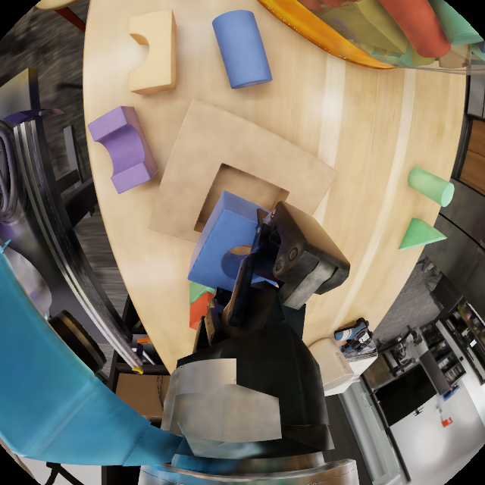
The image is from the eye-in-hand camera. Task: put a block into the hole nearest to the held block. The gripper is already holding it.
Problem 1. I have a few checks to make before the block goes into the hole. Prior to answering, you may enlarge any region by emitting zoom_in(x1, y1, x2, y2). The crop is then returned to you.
zoom_in(120, 100, 300, 280)
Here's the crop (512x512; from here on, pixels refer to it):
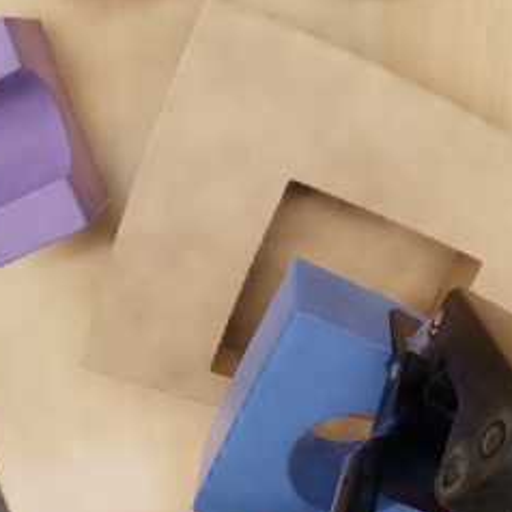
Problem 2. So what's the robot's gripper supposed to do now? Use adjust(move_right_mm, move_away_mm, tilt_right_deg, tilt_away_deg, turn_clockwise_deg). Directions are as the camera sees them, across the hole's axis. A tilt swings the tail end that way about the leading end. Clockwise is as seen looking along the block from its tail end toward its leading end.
adjust(8.2, -16.3, 6, 1, -2)
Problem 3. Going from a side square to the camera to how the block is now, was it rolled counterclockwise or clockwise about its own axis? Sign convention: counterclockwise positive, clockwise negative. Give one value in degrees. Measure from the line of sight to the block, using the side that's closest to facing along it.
-34
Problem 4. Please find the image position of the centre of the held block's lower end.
(348, 396)
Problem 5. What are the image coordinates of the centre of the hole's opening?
(345, 316)
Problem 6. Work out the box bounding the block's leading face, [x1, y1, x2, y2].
[203, 253, 500, 504]
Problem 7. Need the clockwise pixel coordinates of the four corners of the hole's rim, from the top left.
(288, 177), (485, 262), (390, 428), (207, 372)
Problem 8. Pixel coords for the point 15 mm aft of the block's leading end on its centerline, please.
(351, 422)
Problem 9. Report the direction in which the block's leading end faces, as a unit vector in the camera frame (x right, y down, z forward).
[-0.07, -0.56, 0.82]
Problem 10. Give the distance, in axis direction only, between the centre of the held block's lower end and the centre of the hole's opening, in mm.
24.9
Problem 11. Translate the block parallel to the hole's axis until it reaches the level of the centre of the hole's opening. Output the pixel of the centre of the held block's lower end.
(336, 360)
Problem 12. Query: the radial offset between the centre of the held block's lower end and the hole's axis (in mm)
18.2
